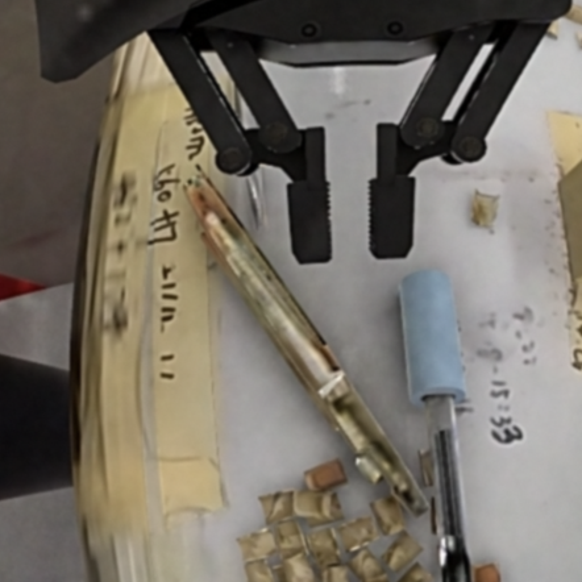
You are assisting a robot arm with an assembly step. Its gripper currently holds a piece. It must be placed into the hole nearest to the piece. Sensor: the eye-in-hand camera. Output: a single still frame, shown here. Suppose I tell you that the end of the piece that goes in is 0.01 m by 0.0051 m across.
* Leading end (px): (438, 397)
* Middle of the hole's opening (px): (438, 397)
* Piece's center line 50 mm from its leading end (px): (453, 537)
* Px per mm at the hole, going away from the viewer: 1.0
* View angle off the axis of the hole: 68°
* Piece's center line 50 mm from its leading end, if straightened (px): (452, 536)
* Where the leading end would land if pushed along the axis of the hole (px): (438, 395)
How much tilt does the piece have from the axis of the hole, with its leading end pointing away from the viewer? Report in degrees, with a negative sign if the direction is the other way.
-1
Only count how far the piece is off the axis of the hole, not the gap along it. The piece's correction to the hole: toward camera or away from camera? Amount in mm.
Away from camera, 2 mm.
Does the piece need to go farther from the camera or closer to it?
Farther from the camera, by 2 mm.
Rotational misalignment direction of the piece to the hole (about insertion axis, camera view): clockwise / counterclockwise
counterclockwise
